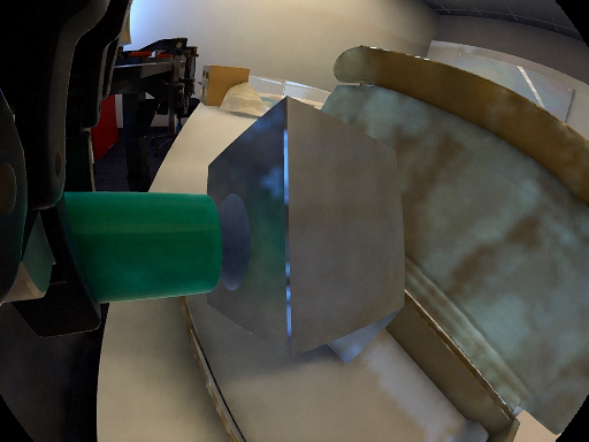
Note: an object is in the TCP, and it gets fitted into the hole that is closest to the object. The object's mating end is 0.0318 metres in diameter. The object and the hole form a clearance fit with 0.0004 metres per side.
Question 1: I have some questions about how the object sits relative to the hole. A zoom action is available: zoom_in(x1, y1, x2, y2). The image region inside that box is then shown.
zoom_in(20, 80, 310, 370)
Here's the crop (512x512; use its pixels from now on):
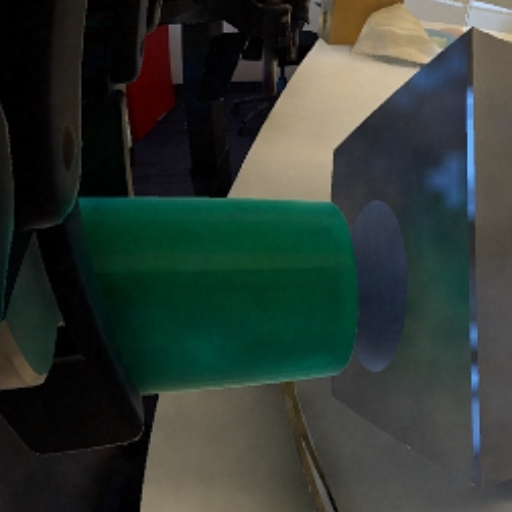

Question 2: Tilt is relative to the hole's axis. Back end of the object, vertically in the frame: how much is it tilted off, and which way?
3°, down

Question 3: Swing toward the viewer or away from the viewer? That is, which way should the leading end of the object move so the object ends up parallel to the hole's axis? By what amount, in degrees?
1° toward

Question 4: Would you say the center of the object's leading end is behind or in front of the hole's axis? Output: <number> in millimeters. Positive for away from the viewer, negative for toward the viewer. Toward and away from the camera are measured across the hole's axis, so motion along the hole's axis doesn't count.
1
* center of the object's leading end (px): [328, 289]
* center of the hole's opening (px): [369, 286]
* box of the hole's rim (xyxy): [342, 201, 407, 371]
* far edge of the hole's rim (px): [342, 286]
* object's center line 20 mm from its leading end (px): [220, 293]
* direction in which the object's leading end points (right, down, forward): [0.77, 0.00, 0.64]
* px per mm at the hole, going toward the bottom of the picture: 5.2
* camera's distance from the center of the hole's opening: 8.1 cm
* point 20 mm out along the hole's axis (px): [265, 284]
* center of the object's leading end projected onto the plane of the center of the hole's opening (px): [368, 289]
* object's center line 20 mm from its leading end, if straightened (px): [220, 286]
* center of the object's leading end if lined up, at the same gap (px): [328, 285]
